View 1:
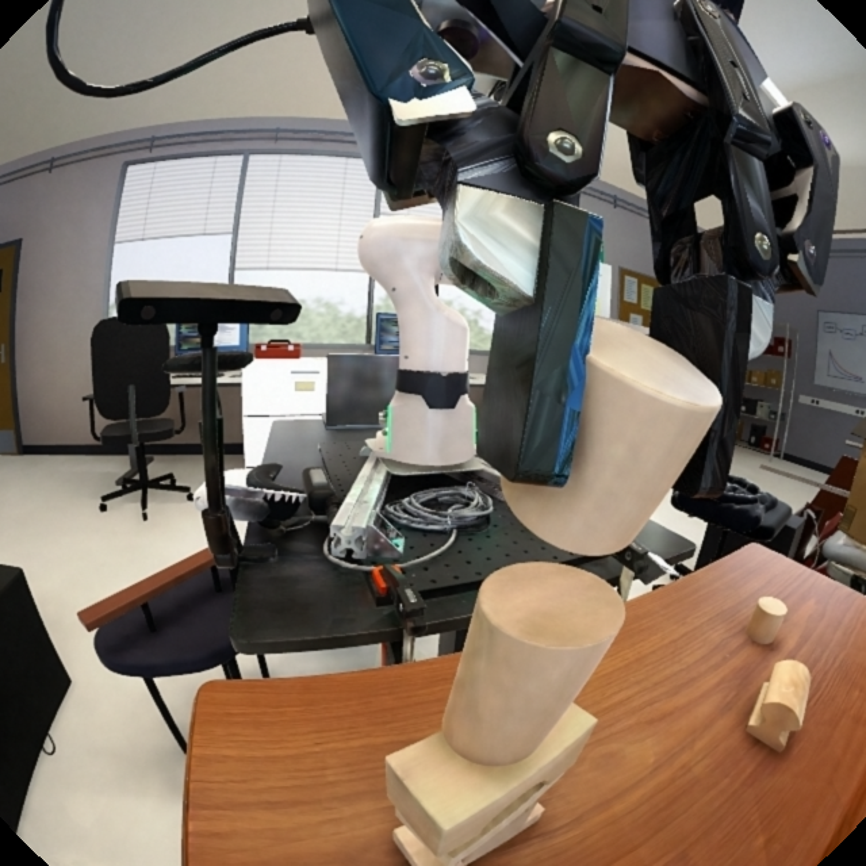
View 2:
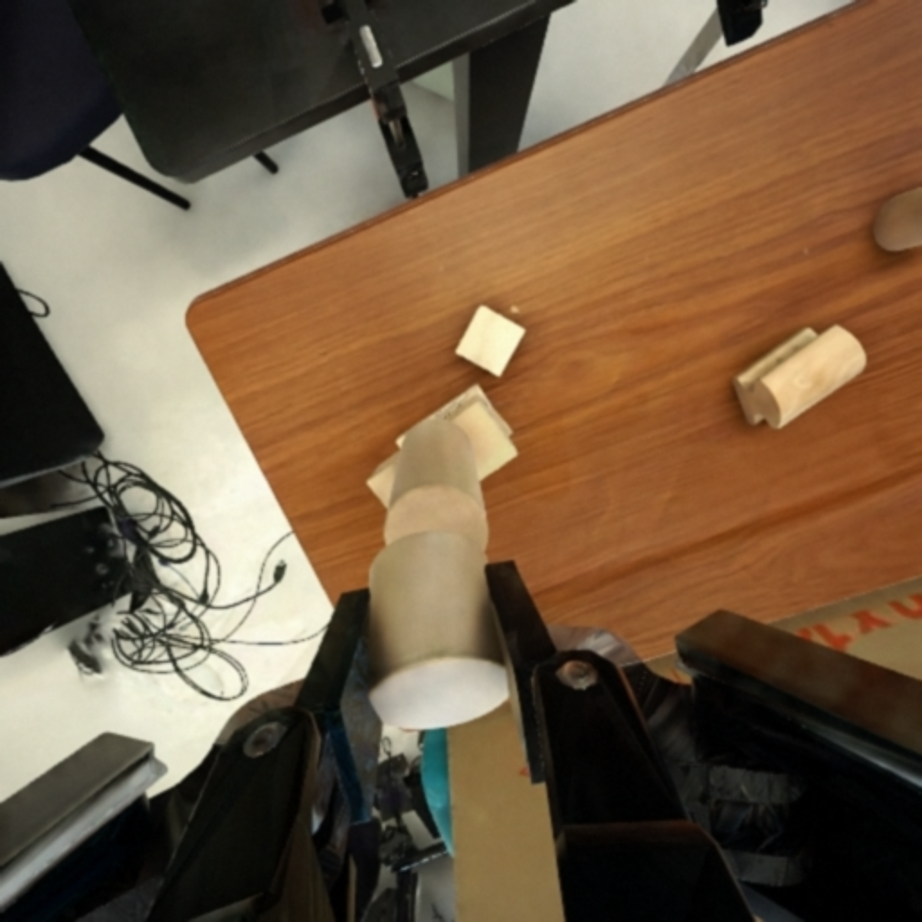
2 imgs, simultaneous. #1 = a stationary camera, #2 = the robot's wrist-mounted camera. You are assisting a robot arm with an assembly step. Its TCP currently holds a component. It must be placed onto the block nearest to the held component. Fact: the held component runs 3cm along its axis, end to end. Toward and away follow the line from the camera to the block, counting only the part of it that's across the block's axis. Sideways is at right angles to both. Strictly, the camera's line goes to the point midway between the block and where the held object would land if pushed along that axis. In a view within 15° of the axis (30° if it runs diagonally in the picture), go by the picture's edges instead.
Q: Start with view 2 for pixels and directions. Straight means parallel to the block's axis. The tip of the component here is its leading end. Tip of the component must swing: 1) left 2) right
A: 2
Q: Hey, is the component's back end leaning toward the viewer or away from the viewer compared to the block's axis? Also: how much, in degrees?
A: 22° away
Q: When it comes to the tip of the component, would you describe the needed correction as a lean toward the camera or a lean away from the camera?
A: Away
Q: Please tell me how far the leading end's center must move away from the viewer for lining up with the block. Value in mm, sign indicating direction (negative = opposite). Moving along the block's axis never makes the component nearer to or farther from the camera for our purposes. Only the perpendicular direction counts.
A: 0.7
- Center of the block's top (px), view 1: [553, 597]
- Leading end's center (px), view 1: [572, 496]
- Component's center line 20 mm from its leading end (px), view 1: [618, 407]
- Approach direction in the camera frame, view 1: [-0.05, 0.98, 0.21]
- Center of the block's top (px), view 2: [435, 534]
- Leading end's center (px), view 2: [429, 569]
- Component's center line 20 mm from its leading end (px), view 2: [436, 647]
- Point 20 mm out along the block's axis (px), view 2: [430, 567]
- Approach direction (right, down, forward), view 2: [0.01, -0.25, 0.97]
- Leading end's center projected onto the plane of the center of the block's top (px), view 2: [435, 532]
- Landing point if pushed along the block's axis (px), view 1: [552, 595]
